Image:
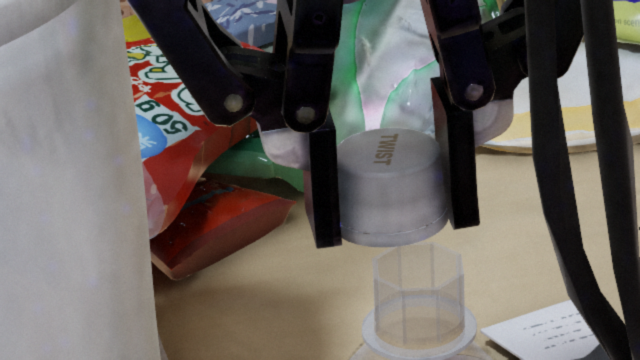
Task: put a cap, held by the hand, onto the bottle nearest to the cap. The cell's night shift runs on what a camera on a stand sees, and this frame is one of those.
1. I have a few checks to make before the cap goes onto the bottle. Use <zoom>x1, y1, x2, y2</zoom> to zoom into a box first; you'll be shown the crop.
<zoom>260, 120, 500, 360</zoom>
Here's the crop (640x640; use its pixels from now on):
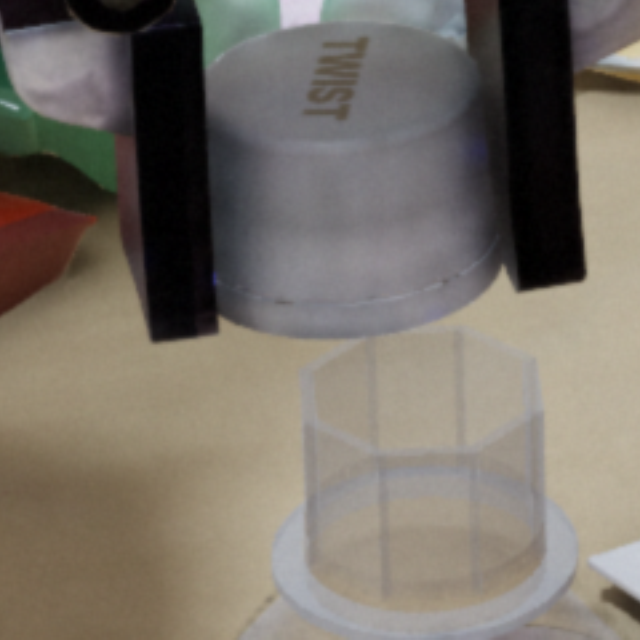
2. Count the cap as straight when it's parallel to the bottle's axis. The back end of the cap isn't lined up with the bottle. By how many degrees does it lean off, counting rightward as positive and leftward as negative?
-2°
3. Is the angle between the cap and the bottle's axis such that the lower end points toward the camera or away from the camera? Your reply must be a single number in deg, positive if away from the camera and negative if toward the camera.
-3
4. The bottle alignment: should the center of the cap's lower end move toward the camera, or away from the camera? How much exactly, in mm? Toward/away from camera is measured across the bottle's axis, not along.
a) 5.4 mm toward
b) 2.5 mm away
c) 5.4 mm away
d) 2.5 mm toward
d
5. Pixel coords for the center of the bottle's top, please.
(420, 389)
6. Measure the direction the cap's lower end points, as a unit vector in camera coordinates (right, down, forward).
[0.08, 0.89, 0.45]
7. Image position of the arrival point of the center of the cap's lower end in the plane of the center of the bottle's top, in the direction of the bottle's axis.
(352, 378)
